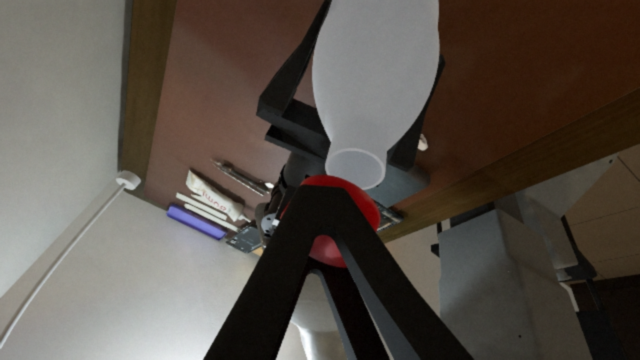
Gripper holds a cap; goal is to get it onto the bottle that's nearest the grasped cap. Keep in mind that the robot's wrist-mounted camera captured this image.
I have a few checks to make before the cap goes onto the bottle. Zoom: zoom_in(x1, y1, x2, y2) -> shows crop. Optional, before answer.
zoom_in(260, 110, 420, 270)
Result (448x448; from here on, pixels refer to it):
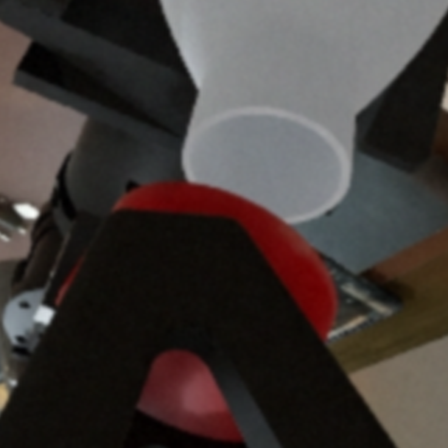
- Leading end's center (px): (218, 270)
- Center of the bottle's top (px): (264, 170)
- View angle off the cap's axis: 56°

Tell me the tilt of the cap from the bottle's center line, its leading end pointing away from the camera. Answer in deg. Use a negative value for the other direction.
1
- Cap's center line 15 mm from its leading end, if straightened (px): (195, 375)
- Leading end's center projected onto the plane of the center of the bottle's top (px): (243, 157)
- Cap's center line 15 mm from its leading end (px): (169, 365)

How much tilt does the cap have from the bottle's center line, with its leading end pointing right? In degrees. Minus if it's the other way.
12

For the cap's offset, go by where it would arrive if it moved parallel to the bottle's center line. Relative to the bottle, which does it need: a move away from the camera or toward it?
away
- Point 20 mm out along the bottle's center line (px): (242, 282)

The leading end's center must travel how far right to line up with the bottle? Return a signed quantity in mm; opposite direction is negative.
3.3
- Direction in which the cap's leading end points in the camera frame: [0.42, -0.67, 0.61]
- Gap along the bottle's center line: 20.3 mm
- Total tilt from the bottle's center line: 12°
